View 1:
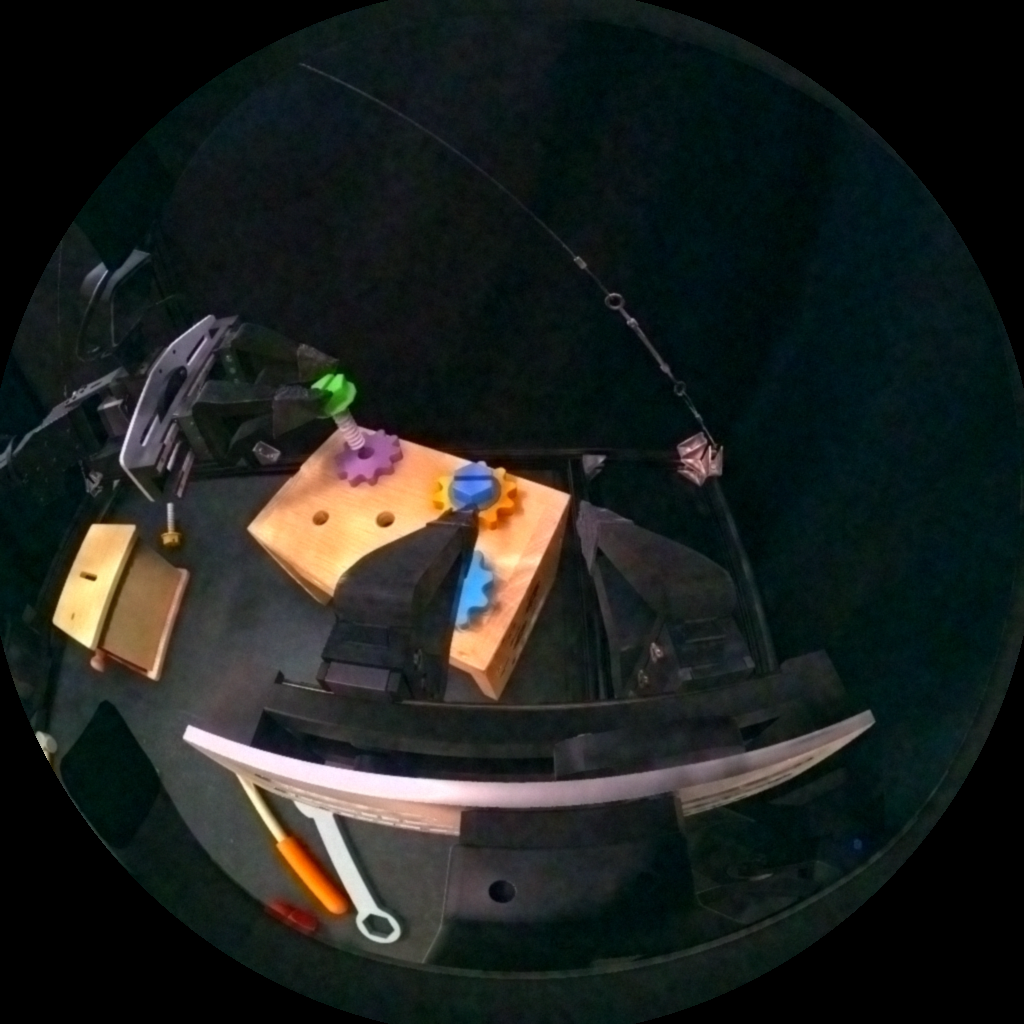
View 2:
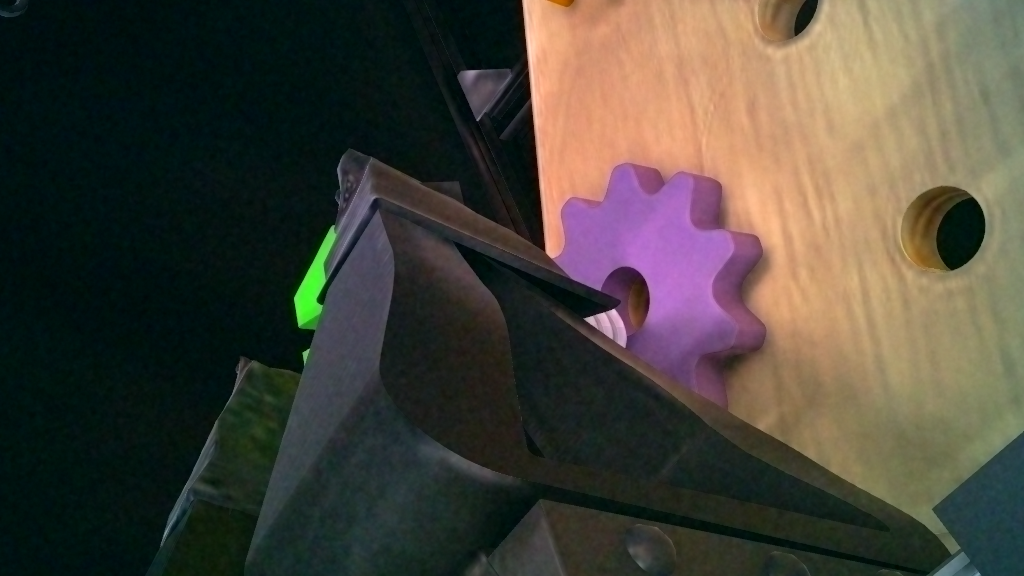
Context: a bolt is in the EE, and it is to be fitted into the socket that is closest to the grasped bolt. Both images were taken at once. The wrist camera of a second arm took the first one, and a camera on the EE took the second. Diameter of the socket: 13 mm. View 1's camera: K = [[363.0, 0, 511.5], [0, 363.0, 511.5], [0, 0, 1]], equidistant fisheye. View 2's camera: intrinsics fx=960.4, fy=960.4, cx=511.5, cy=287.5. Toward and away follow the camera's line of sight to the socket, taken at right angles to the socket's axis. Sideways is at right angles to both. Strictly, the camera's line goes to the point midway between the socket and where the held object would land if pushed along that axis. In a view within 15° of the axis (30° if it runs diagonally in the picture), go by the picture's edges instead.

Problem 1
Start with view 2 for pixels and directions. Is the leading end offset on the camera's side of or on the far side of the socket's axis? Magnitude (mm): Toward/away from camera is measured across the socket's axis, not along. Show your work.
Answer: View 2: leading end at (607, 334), socket at (623, 301)
View 1: leading end at (357, 445), socket at (366, 452)
Let g be the gap along the axis, d the offset away from view 2's camera, and s the offset downward in view 2
s ≈ 6.5 mm
In view 2 it looks 2.3 mm out along the axis: 0.69 g + 0.72 d - 0.02 s = 2.3
In view 1 it looks -3.9 mm across the axis (right is positive): 0.93 d - 0.36 s = -3.9
Solving: g = 5.3 mm, d = -1.7 mm
Answer: 1.7 mm to the camera's side
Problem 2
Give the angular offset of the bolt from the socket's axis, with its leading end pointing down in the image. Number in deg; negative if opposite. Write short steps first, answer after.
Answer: Leading end at (607, 334)
10 mm back along its center line: (573, 332)
If it were straight, that would be at (568, 332)
The difference has a component of 0.9 px up in the image
At about 5.6 px/mm, that's 0.9 / 5.6 = 0.2 mm
Its back end leans asin(0.2 / 10) = 1° that way, so its leading end points down in the image
Answer: 1
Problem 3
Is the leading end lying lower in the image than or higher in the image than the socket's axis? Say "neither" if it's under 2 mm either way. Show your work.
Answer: Leading end at (607, 334), socket at (623, 301)
Gap along the axis ≈ 5.2 mm
Pushed straight in, it lands at (627, 335)
Its miss has a component of 34.1 px down in the image
Scale that way ≈ 5.26 px/mm
Offset = 34.1 / 5.26 = 6.5 mm
Answer: lower
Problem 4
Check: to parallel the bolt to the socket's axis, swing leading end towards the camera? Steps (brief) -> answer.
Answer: If it were straight, the bolt would be seen about 45° from end-on
It's seen about 38° from end-on
Its back end leans 45 - 38 = 7° towards the camera, so its leading end points away from the camera
Answer: yes
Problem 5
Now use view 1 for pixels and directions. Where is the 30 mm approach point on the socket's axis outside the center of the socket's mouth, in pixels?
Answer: (354, 422)
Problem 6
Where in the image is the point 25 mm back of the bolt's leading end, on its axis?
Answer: (344, 422)
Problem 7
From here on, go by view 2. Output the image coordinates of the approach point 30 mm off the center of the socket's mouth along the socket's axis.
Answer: (500, 291)
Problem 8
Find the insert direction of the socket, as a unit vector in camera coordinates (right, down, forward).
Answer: [0.77, 0.07, 0.64]
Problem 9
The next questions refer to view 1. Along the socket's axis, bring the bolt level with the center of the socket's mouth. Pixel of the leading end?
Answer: (359, 450)
